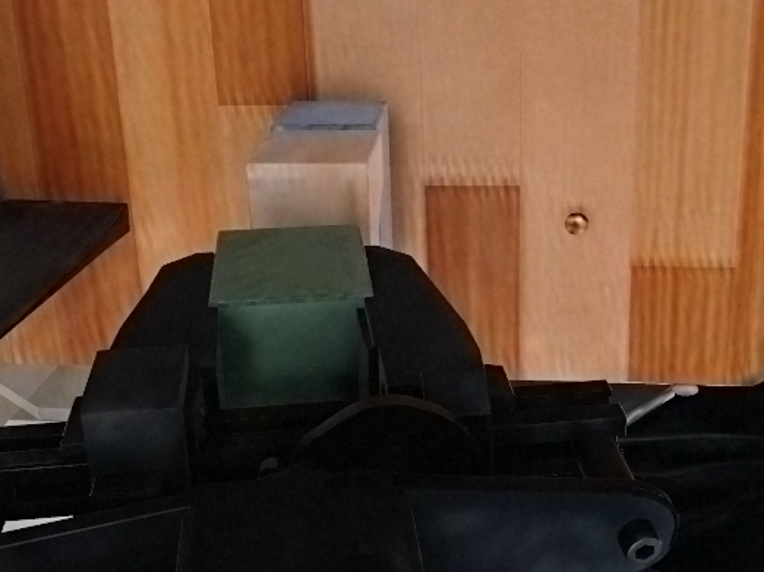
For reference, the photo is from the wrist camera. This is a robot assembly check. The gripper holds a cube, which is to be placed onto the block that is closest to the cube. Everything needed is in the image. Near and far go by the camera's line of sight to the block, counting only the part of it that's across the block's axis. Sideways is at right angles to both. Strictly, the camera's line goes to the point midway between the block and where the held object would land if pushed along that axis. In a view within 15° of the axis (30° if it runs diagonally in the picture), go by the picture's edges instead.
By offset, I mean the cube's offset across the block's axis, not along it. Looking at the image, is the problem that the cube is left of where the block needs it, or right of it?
It's right of it.
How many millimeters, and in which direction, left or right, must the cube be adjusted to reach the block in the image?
3 mm, left
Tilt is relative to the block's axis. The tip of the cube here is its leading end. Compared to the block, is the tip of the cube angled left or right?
Left.
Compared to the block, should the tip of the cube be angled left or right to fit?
Right.
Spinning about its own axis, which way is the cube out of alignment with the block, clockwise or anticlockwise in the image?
It's out clockwise.
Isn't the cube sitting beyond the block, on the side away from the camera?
Yes
